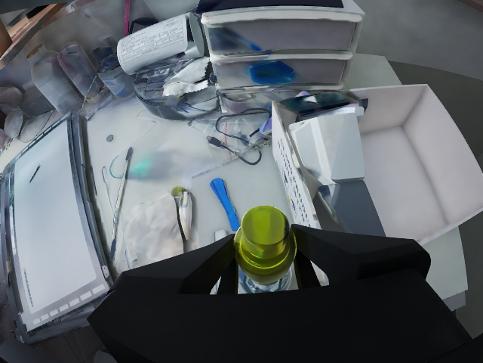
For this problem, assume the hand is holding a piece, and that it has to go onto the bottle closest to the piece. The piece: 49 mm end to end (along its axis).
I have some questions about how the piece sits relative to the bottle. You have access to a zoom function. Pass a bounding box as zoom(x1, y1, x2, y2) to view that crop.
zoom(200, 180, 350, 330)
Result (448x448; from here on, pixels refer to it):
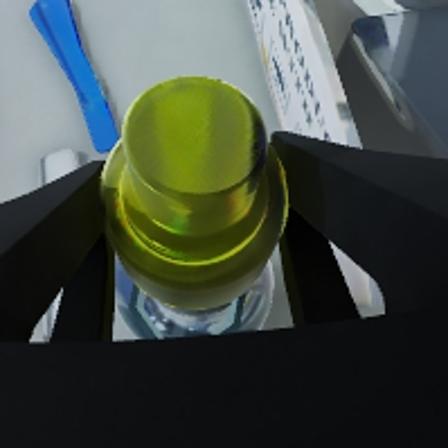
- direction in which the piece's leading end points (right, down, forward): [0.08, 0.52, 0.85]
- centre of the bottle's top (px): (188, 296)
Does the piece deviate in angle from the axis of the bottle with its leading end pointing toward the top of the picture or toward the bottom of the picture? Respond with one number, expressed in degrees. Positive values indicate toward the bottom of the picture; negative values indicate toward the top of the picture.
6
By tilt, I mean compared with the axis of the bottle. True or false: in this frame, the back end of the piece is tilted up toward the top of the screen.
True
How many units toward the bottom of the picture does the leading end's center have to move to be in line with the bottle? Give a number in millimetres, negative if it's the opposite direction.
11.3
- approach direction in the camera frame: [0.09, 0.42, 0.90]
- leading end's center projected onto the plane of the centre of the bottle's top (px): (192, 239)
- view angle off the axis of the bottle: 2 deg
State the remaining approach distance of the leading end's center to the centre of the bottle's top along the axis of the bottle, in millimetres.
Hard to tell when looking along the axis: probably 4 to 20 mm. A side view would settle it.
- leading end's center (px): (192, 231)
